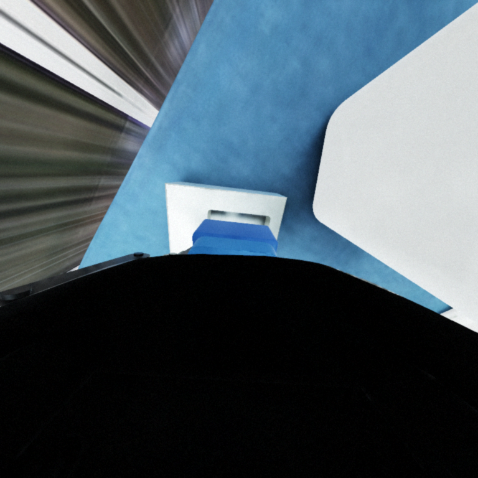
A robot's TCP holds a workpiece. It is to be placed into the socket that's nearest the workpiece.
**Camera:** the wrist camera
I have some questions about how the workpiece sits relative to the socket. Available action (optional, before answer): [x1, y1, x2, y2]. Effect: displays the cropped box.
[170, 160, 310, 300]
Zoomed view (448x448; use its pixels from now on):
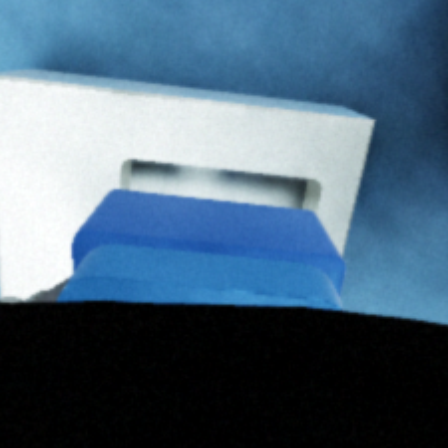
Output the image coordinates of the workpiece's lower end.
(203, 293)
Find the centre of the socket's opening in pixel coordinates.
(212, 261)
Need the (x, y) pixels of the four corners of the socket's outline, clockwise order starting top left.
(120, 157), (323, 180), (289, 348), (115, 333)
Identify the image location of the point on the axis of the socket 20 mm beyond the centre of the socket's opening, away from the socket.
(212, 287)
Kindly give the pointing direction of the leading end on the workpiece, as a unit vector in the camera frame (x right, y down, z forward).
[0.00, -0.39, 0.92]
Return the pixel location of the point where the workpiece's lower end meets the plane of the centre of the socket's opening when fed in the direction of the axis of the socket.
(204, 273)
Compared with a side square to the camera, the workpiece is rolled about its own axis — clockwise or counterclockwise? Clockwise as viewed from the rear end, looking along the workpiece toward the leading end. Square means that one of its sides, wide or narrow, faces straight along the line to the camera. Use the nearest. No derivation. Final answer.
clockwise
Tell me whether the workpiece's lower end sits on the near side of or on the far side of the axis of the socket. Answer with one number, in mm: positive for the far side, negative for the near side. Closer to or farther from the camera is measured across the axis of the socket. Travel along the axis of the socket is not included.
5
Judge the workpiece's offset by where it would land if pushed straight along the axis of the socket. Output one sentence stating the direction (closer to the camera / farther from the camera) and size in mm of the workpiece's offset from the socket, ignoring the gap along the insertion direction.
The workpiece is 5 mm farther from the camera.
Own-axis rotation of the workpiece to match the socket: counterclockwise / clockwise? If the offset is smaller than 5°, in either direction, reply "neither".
neither
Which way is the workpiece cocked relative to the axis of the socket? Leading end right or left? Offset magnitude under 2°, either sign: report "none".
none
